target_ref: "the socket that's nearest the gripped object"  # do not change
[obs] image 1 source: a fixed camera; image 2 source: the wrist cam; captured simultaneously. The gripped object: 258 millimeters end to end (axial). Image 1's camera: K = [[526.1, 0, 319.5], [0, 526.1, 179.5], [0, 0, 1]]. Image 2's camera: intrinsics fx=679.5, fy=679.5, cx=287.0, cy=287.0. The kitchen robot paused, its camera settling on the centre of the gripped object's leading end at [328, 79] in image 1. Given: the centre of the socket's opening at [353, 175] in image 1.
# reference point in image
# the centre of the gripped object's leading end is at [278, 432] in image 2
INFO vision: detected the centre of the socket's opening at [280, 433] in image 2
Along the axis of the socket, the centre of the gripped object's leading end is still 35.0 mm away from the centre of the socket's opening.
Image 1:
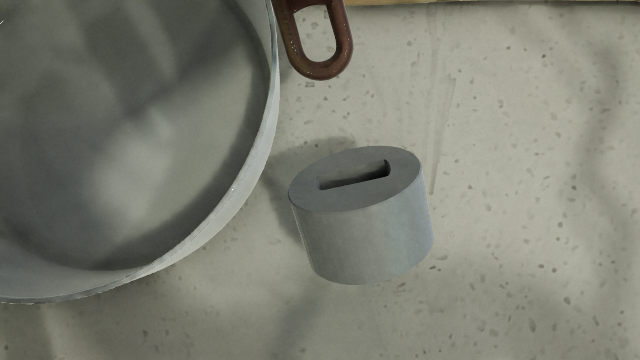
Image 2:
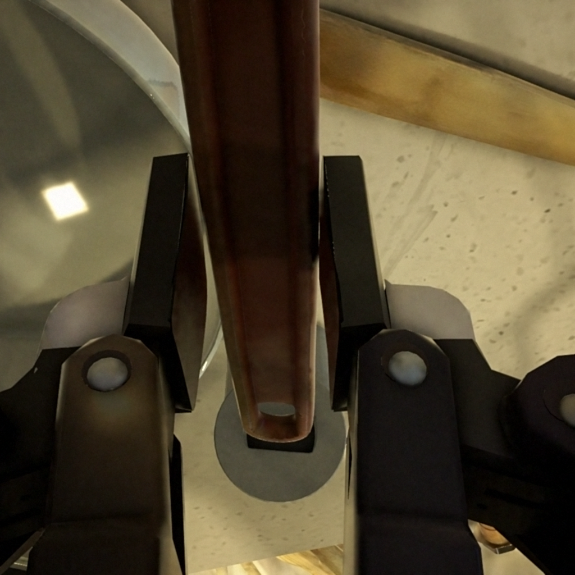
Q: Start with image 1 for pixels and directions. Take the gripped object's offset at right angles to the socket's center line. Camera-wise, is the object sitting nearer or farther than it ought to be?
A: nearer
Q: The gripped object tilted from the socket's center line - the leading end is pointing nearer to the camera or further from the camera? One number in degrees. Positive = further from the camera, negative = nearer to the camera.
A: -17
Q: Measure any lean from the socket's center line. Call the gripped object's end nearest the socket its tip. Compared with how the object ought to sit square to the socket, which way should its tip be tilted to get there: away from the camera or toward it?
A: Away from the camera
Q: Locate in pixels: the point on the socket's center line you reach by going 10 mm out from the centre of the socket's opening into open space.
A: [346, 149]
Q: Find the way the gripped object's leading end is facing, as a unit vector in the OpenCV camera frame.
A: [0.26, 0.95, 0.16]
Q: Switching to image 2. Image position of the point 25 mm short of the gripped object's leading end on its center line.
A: [276, 397]
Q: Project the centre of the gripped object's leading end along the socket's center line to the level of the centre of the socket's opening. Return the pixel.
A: [279, 440]
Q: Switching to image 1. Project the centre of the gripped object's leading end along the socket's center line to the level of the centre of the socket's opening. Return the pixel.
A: [353, 178]
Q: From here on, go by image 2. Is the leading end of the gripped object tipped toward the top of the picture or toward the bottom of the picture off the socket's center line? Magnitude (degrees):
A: 17° down
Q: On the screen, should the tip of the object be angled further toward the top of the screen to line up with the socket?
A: Yes
